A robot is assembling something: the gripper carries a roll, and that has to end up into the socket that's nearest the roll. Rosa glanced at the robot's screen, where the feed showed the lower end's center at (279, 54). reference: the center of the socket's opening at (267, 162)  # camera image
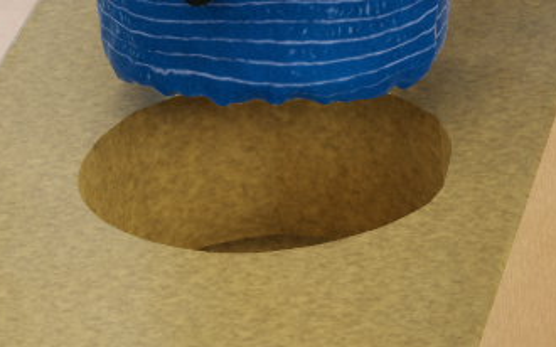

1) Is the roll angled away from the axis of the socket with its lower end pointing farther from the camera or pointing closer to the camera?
Closer
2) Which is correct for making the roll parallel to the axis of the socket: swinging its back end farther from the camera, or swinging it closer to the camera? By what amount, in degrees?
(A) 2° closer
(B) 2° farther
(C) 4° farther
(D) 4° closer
D
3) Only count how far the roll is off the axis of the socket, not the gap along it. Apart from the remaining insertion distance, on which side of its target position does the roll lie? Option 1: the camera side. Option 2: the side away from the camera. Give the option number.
2
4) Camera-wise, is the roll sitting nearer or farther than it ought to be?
farther
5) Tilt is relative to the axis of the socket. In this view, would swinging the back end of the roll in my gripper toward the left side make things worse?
No
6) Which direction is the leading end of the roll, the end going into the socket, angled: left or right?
left
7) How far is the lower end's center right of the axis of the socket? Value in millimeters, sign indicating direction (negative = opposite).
3
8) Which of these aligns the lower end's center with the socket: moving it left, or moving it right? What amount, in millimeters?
Left, 3 mm
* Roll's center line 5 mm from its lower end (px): (278, 20)
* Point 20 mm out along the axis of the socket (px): (257, 28)
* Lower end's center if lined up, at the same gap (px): (264, 122)
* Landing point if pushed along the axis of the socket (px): (283, 93)
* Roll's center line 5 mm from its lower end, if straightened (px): (277, 21)
